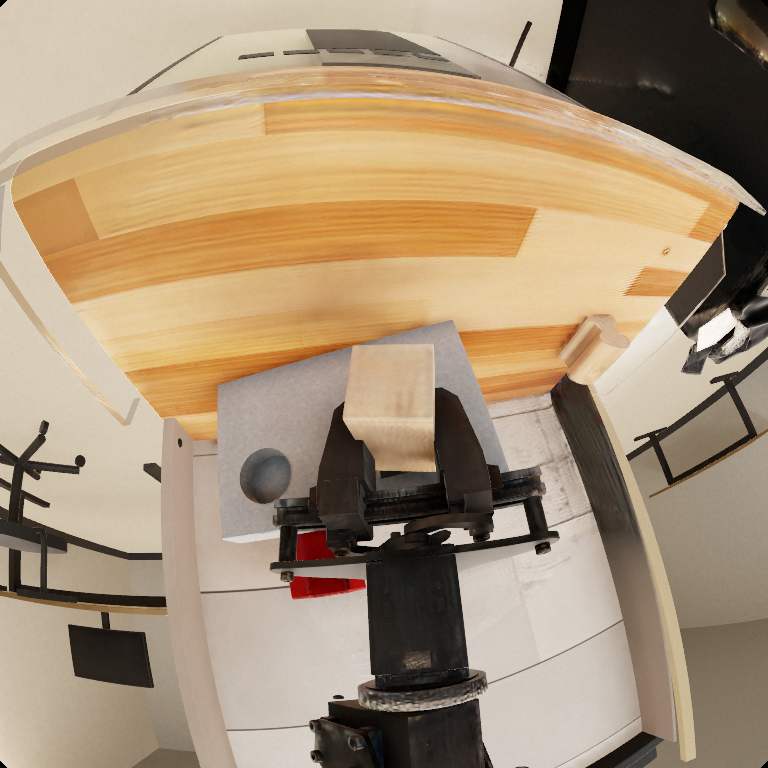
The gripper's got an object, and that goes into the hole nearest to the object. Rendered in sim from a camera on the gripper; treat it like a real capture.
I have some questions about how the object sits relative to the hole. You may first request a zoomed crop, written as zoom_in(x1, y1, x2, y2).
zoom_in(290, 320, 490, 520)
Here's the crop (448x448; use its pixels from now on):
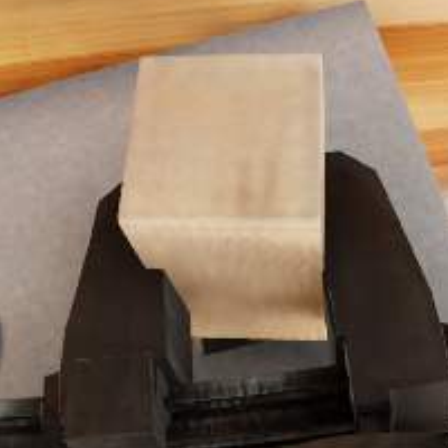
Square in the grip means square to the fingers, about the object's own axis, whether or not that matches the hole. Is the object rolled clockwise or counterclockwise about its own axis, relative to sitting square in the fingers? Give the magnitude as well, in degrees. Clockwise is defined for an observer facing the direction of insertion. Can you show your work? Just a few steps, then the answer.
Across its leading end, its midline runs from (193, 272) to (328, 274)
Square in the fingers, that would run from (193, 282) to (327, 264)
So it's rolled about 9° clockwise
So: clockwise, 9°
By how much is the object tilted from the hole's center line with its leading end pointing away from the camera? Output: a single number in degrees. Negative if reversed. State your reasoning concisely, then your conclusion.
If it were straight, the object would be seen about 20° from end-on
It's seen about 21° from end-on
Its back end leans 21 - 20 = 1° away from the camera, so its leading end points towards the camera
So: -1
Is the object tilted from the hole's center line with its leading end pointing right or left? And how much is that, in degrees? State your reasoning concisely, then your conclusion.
Leading end at (260, 273)
50 mm back along its center line: (232, 166)
If it were straight, that would be at (227, 170)
The difference has a component of 5.8 px right
At about 6.28 px/mm, that's 5.8 / 6.28 = 0.9 mm
Its back end leans asin(0.9 / 50) = 1° that way, so its leading end points left
So: left, 1°
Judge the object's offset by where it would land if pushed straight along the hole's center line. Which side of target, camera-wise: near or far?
Near.
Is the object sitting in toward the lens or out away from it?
in
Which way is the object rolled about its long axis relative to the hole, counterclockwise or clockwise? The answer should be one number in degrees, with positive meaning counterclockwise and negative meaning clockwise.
-16
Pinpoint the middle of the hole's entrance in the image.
(251, 273)
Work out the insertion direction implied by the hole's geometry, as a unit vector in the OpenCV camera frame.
[0.16, 0.47, 0.87]
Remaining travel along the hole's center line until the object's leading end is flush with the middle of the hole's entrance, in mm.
3.1 mm
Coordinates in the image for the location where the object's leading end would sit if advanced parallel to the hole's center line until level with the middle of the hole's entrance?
(261, 278)
